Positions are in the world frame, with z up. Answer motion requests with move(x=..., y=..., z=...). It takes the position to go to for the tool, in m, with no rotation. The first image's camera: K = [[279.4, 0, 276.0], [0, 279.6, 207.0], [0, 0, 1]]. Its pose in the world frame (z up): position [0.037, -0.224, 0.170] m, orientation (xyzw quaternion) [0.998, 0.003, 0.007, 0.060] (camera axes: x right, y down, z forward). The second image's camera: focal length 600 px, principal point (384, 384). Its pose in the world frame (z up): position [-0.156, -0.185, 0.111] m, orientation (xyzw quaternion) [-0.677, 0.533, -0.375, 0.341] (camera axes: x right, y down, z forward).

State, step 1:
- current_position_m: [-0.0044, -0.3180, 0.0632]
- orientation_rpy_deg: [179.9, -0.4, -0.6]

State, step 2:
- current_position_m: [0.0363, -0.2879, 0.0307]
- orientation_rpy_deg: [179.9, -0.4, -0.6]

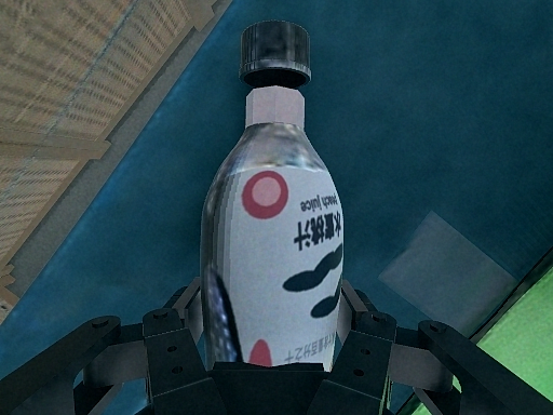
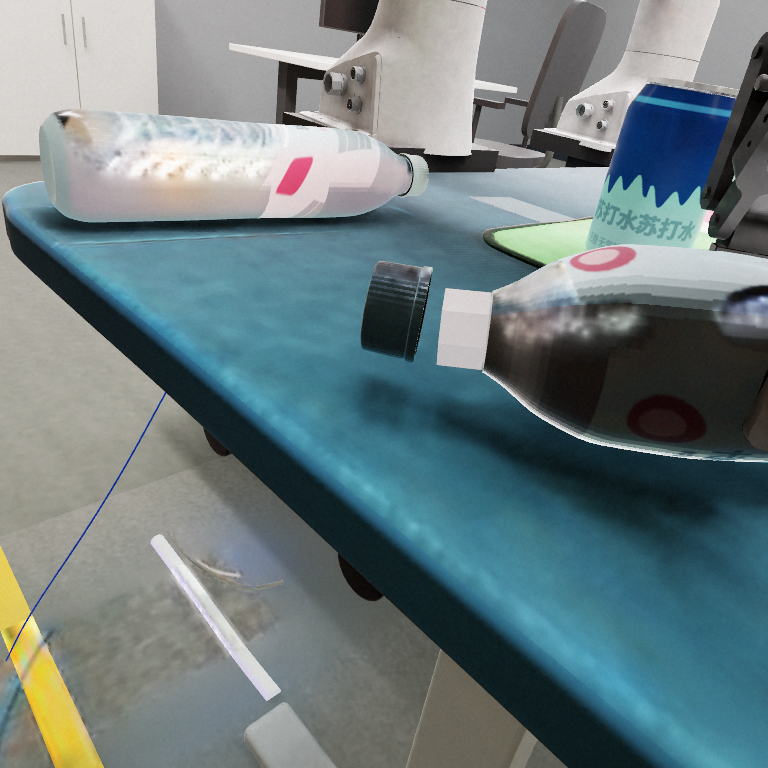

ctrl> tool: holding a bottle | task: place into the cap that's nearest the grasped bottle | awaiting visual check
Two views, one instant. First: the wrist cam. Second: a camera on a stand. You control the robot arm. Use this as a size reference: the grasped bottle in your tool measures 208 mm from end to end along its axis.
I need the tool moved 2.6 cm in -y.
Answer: move(x=0.0363, y=-0.3139, z=0.0307)

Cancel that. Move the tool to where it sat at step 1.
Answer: move(x=-0.0044, y=-0.3180, z=0.0632)
